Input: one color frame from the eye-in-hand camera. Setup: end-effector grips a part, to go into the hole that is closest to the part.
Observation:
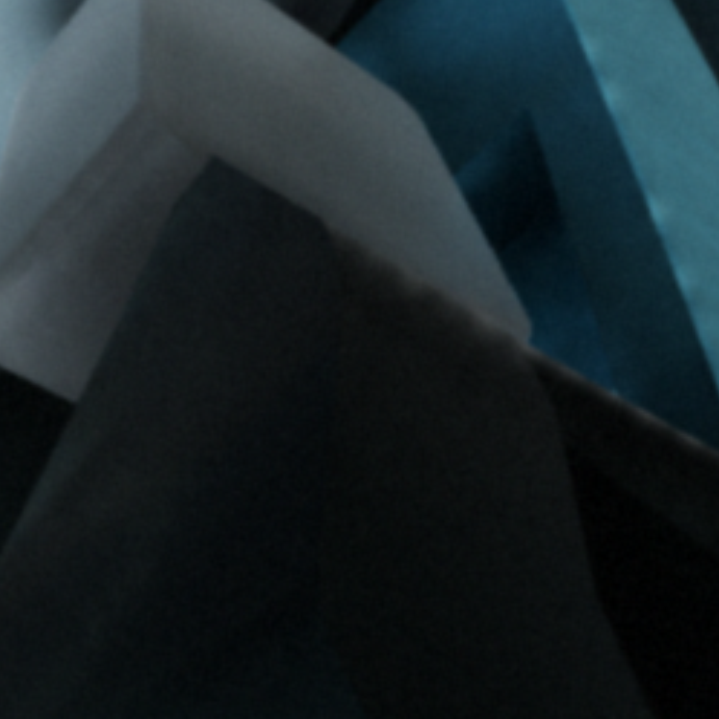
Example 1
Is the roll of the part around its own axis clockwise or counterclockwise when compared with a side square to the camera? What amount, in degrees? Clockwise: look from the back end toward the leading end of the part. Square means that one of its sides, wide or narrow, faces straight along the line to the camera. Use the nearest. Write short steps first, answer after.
Across its leading end, its midline runs from (312, 376) to (473, 207)
Square to the camera, that would run from (326, 399) to (453, 190)
So it's rolled about 23° clockwise
Answer: 23° clockwise

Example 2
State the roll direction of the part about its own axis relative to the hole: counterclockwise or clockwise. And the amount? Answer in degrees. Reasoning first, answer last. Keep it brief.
Across its leading end, its midline runs from (312, 376) to (473, 207)
Matched to the hole, that would run from (309, 362) to (478, 220)
So it's rolled about 10° counterclockwise
Answer: 10° counterclockwise

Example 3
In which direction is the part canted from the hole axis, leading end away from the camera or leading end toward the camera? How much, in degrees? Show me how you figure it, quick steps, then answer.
If it were straight, the part would be seen about 60° from end-on
It's seen about 58° from end-on
Its back end leans 60 - 58 = 2° toward the camera, so its leading end points away from the camera
Answer: 2° away

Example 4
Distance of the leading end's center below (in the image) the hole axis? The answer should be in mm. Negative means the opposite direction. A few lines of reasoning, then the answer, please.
Leading end at (391, 295), hole at (479, 322)
Gap along the axis ≈ 11.0 mm
Pushed straight in, it lands at (478, 344)
Its miss has a component of 19.1 px down in the image
Scale that way ≈ 10.72 px/mm
Offset = 19.1 / 10.72 = 1.8 mm
Answer: 1.8

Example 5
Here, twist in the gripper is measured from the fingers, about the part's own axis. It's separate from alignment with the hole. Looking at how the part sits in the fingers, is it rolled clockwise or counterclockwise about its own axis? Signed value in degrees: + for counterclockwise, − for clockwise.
9

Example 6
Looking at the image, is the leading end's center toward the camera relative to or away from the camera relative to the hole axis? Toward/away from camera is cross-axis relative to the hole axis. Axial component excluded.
toward

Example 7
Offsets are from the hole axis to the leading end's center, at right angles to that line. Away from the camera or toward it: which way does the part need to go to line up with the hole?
away
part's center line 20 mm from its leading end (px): (215, 192)
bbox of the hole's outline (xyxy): [375, 104, 625, 576]
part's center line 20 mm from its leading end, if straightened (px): (212, 191)
